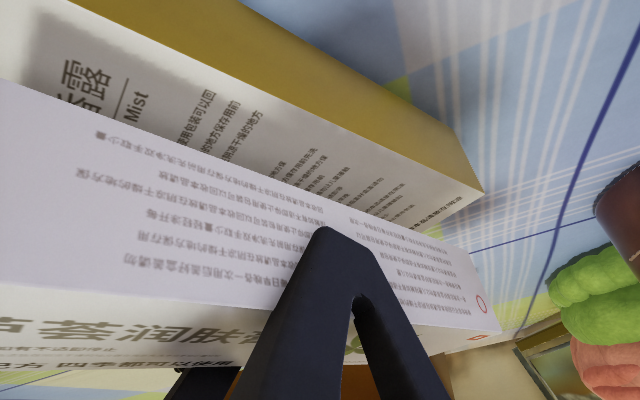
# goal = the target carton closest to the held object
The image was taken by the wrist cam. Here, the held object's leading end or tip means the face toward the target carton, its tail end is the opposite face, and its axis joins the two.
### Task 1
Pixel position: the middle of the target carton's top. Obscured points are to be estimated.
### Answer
(263, 189)
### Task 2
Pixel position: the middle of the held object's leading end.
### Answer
(282, 234)
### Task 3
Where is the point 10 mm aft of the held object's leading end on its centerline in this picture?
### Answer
(286, 271)
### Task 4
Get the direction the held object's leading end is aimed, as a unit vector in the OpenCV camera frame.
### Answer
[-0.16, -0.82, 0.56]
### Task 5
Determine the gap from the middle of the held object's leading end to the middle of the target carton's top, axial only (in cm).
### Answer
1.7 cm
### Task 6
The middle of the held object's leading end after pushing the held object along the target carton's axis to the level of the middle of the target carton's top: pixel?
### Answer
(276, 180)
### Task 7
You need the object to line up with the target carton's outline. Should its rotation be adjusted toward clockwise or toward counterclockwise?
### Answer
It should be adjusted toward counterclockwise.
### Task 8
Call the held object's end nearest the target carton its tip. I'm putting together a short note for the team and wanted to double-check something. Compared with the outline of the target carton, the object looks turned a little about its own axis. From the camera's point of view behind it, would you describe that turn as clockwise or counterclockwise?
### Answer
Clockwise
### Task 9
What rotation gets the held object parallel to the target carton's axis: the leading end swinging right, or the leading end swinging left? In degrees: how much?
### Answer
Right, 1 degree
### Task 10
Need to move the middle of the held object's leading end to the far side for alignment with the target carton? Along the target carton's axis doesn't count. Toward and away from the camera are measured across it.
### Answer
Yes
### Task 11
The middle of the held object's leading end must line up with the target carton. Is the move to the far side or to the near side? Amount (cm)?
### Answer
Far side, 0.3 cm
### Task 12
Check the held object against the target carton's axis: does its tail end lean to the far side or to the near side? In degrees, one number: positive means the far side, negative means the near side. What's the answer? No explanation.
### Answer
0
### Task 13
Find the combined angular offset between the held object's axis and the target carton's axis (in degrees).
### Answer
1 degree
